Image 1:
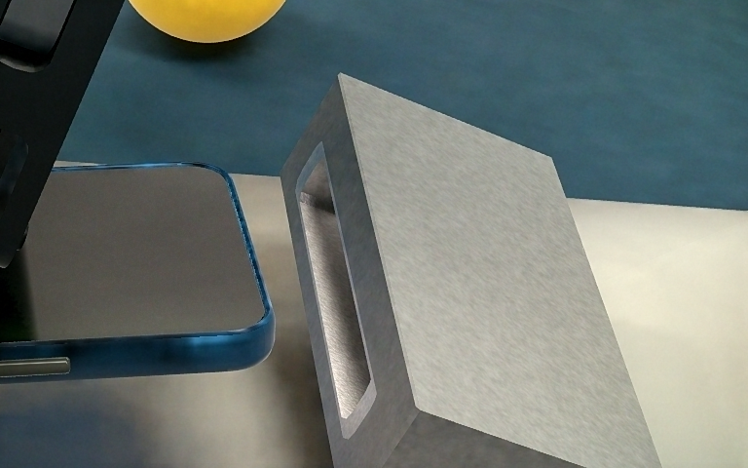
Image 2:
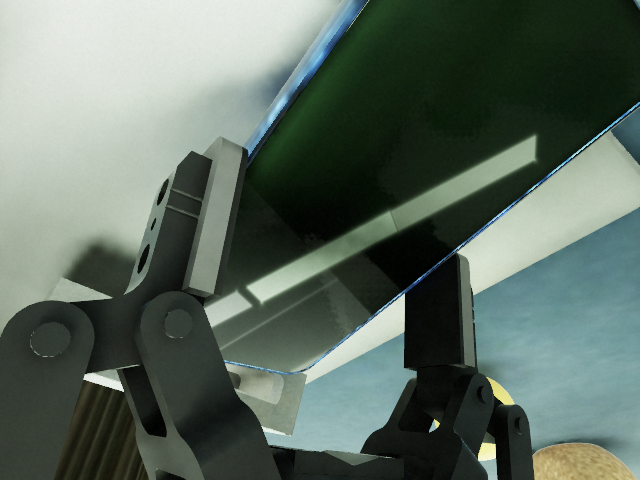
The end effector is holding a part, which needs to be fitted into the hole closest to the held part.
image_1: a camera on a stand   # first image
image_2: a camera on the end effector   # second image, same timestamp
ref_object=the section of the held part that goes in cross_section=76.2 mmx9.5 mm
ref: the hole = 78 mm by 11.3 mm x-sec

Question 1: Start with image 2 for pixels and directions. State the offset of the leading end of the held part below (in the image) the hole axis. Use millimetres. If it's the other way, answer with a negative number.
-1.1
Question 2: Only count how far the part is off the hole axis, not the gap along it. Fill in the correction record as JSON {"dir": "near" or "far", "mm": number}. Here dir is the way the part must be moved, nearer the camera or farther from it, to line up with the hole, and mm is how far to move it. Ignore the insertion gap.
{"dir": "near", "mm": 4.2}
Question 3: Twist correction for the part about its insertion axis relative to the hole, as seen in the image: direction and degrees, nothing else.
clockwise 9°
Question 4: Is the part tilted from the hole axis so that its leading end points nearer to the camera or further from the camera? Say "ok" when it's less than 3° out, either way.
Nearer
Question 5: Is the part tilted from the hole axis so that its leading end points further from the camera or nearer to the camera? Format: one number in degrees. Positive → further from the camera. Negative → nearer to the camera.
-9
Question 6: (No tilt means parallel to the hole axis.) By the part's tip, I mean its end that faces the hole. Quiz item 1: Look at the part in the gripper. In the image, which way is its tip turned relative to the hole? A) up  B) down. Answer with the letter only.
B
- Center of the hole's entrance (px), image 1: (332, 281)
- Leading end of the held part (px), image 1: (254, 257)
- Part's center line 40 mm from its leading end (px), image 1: (53, 267)
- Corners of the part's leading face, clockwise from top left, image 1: (231, 167), (280, 317), (279, 358), (231, 204)
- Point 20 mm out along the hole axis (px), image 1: (244, 249)
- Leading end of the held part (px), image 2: (219, 353)
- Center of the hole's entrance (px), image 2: (194, 359)
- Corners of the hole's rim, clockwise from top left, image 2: (107, 310), (275, 375), (268, 400), (93, 339)
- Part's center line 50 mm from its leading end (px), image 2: (289, 281)
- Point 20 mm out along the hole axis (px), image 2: (213, 356)
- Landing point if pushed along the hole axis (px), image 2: (204, 355)
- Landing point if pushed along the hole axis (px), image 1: (323, 282)
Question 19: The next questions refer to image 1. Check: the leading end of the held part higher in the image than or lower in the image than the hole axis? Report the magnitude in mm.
Lower, 0.7 mm
